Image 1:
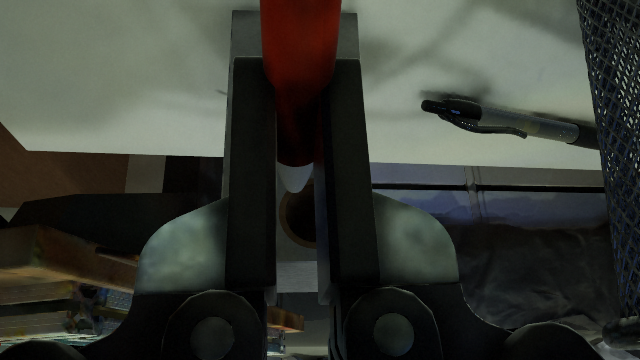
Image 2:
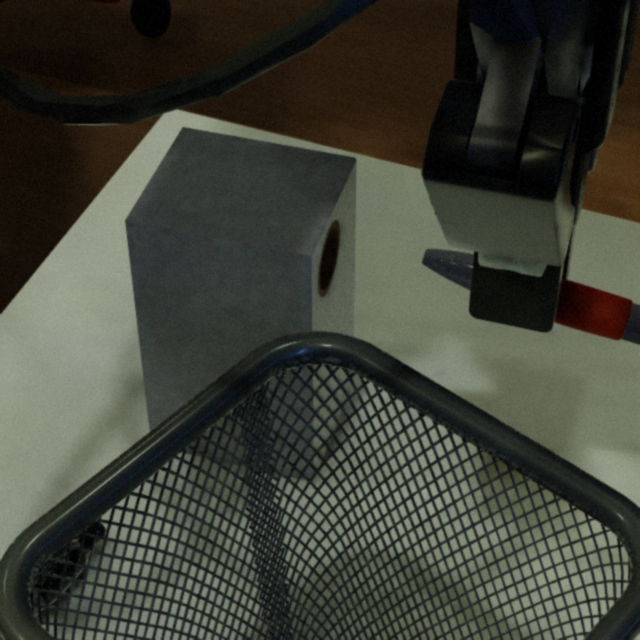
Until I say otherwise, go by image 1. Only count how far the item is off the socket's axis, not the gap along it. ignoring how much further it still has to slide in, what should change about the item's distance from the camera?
make it farther
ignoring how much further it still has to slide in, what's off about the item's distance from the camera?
it's too close
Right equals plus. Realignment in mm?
6 mm
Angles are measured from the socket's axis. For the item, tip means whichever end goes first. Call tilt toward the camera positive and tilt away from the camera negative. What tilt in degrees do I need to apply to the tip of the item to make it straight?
-8.8°
